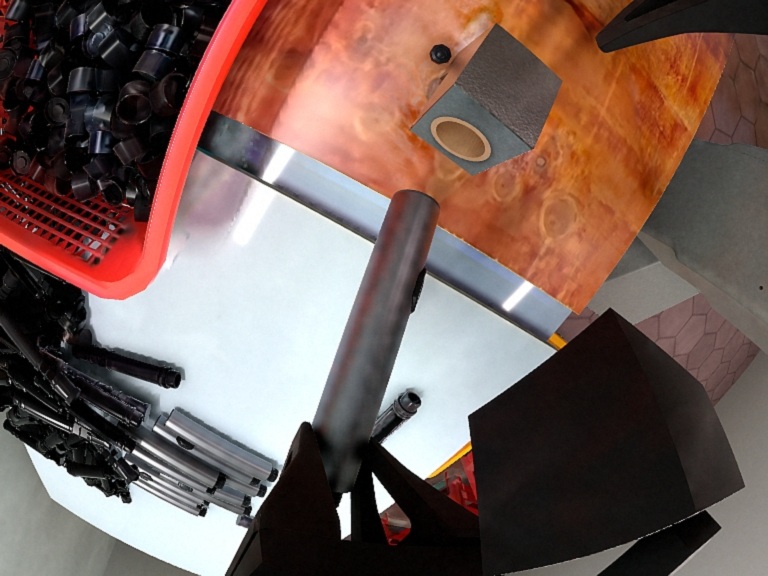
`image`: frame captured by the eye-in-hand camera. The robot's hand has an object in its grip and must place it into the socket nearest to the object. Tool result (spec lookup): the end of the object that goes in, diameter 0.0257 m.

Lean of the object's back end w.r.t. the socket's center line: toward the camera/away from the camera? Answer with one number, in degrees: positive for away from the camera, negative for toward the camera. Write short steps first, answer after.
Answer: If it were straight, the object would be seen about 71° from end-on
It's seen about 59° from end-on
Its back end leans 71 - 59 = 12° toward the camera, so its leading end points away from the camera
Final answer: -12
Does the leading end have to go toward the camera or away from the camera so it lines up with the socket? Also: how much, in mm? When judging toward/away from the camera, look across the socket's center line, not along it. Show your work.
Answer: Leading end at (416, 204), socket at (460, 140)
Gap along the axis ≈ 36.5 mm
Pushed straight in, it lands at (447, 151)
Its miss has a component of 15.8 px away from the camera
Scale that way ≈ 0.95 px/mm
Offset = 15.8 / 0.95 = 16.6 mm
Final answer: 16.6 mm toward
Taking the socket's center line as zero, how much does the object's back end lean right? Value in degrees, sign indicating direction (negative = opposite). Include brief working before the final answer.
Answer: Leading end at (416, 204)
50 mm back along its center line: (386, 293)
If it were straight, that would be at (367, 288)
The difference has a component of 19.1 px right
At about 2.11 px/mm, that's 19.1 / 2.11 = 9.1 mm
Its back end leans asin(9.1 / 50) = 10° that way, so its leading end points left
Final answer: 10
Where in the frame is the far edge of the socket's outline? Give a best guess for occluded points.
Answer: (453, 151)
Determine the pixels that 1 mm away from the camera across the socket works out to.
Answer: 1.0
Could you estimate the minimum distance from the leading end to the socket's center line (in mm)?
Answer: 16.8
